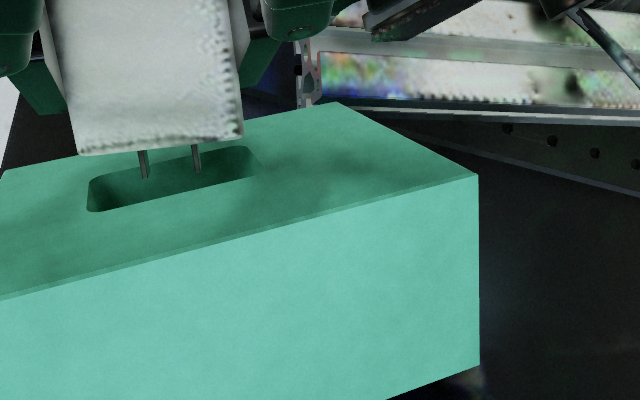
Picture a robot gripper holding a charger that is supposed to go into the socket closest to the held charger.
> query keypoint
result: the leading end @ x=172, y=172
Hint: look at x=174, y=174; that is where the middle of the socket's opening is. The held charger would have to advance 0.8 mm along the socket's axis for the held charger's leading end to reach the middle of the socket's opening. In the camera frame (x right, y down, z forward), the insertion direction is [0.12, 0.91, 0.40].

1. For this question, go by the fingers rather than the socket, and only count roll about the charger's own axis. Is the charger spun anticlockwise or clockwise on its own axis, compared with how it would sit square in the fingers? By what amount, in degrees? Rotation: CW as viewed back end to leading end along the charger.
Clockwise, 10°

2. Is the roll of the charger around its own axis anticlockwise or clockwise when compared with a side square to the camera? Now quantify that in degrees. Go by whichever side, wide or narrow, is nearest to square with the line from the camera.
Clockwise, 7°

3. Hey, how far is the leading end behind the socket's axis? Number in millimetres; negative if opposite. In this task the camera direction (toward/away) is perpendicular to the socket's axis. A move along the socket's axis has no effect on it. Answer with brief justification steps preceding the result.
Leading end at x=172, y=172, socket at x=174, y=174
Gap along the axis ≈ 0.8 mm
Pushed straight in, it lands at x=173, y=175
Its miss has a component of 0.5 px toward the viewer
Scale that way ≈ 1.27 px/mm
Offset = 0.5 / 1.27 = 0.4 mm
=> -0.4

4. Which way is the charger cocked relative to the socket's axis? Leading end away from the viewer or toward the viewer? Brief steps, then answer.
Leading end at x=172, y=172
30 mm back along its center line: x=151, y=49
If it were straight, that would be at x=143, y=50
The difference has a component of 0.7 px away from the viewer
At about 0.51 px/mm, that's 0.7 / 0.51 = 1.4 mm
Its back end leans asin(1.4 / 30) = 3° that way, so its leading end points toward the viewer
=> Toward

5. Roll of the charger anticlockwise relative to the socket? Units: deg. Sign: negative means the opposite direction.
-10

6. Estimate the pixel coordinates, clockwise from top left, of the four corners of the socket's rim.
x=88, y=177, x=244, y=143, x=268, y=172, x=85, y=215

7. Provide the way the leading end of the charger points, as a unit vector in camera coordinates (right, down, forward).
[0.07, 0.94, 0.34]
